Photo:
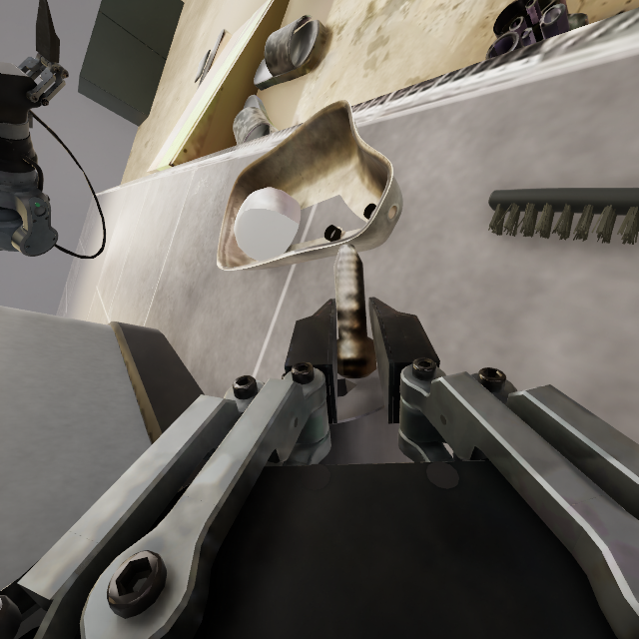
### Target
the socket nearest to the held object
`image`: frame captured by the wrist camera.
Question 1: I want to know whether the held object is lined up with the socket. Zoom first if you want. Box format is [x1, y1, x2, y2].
[230, 240, 450, 460]
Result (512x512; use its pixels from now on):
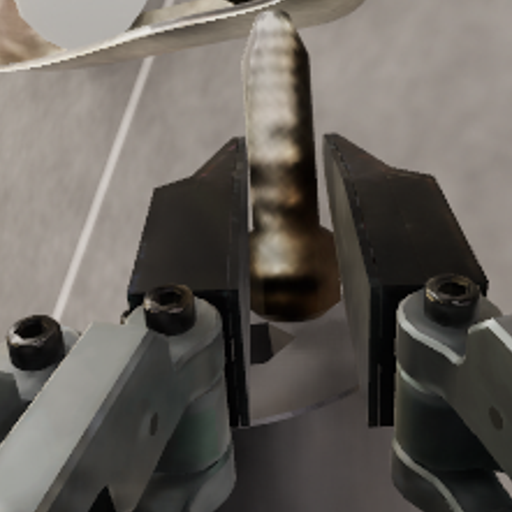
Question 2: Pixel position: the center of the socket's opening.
[237, 345]
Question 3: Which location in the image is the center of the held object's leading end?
[292, 316]
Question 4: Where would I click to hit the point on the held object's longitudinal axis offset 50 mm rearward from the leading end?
[274, 37]
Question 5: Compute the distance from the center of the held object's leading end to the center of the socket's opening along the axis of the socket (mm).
4 mm
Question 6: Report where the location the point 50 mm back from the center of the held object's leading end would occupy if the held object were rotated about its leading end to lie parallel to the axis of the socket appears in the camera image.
[246, 39]
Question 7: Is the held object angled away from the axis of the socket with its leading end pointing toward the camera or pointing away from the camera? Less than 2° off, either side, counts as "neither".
Toward
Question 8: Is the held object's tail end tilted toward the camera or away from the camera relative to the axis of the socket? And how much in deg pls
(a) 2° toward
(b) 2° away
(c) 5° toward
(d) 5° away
d
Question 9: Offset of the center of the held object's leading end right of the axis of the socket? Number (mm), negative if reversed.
11
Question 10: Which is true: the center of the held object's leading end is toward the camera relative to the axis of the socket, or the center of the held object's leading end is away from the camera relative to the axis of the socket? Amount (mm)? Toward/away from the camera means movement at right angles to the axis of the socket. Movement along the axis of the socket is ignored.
Toward, 1 mm
